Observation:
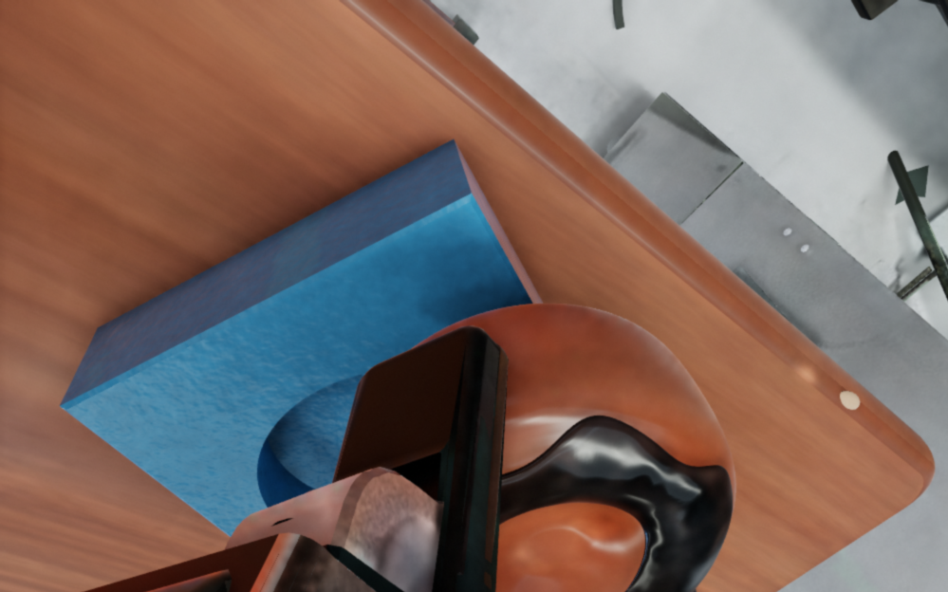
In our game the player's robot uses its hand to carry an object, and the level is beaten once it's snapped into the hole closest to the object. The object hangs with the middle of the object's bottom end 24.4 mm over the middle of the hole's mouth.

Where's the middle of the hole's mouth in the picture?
(398, 472)
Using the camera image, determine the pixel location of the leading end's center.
(523, 437)
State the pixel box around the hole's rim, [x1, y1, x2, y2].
[257, 368, 530, 555]
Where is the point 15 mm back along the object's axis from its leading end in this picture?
(541, 506)
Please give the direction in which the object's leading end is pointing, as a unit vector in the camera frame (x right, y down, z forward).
[-0.14, -0.55, 0.82]
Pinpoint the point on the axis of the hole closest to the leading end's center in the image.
(406, 567)
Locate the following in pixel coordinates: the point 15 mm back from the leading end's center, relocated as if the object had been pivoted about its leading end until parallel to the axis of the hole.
(543, 508)
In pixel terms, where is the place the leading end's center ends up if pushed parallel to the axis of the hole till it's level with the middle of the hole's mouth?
(498, 350)
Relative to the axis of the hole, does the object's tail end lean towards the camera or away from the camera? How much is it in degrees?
2° towards
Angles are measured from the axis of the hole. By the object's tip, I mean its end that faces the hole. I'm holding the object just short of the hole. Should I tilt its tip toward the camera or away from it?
Toward the camera.
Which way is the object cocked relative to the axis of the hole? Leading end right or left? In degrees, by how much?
1° right
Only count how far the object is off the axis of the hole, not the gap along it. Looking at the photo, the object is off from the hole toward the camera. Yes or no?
Yes
